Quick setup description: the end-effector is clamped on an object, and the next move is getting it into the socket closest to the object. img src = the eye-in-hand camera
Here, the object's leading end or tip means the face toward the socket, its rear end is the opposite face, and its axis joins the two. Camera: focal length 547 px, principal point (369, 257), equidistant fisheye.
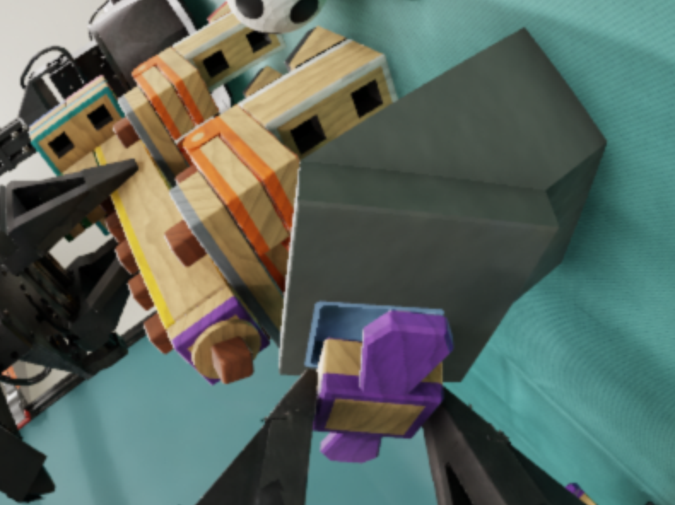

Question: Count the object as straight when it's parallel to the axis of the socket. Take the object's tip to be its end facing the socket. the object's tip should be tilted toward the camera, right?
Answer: no

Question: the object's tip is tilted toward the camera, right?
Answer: yes

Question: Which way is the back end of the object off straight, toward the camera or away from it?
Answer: Away from the camera, by 3°.

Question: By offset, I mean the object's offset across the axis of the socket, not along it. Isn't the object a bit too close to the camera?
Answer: Yes

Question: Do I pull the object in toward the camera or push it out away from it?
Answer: Push it out away from the camera, 6 mm.

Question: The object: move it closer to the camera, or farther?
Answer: Farther

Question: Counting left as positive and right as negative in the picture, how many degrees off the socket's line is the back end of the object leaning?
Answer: 4°
